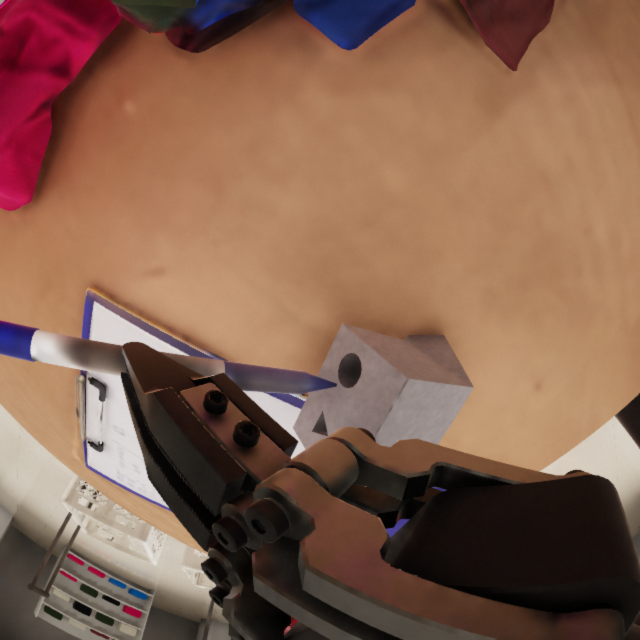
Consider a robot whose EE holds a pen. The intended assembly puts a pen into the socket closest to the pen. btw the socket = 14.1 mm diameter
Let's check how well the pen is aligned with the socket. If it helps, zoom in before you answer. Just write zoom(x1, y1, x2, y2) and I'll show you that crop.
zoom(240, 320, 370, 450)
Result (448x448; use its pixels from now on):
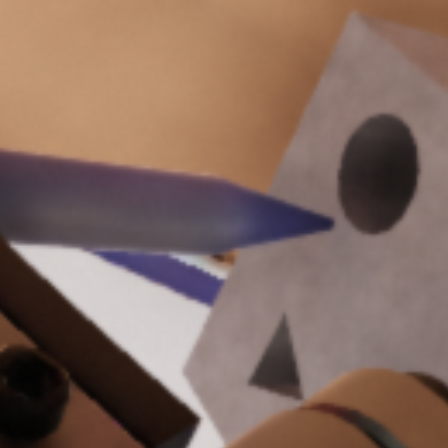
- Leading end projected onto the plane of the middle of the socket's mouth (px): (337, 224)
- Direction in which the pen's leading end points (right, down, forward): [0.86, 0.16, 0.49]

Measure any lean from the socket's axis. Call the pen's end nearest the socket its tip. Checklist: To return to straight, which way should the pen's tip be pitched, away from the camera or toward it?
The tip should be pitched 5° away from the camera.

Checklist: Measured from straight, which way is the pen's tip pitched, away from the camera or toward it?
The tip is pitched 5° toward the camera.
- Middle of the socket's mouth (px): (376, 174)
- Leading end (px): (330, 224)
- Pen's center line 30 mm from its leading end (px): (95, 205)

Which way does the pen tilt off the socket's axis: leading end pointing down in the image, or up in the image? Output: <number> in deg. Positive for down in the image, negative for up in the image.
-3

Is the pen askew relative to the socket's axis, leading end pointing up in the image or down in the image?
Up

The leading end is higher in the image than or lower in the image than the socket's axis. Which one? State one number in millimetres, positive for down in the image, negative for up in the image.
6.6

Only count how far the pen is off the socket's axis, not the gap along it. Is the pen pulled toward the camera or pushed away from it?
pushed

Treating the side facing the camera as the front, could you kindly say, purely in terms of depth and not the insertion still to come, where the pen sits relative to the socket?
Behind it
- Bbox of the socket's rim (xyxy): [338, 114, 418, 234]
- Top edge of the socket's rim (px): (385, 113)
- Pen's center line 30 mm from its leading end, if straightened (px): (106, 193)
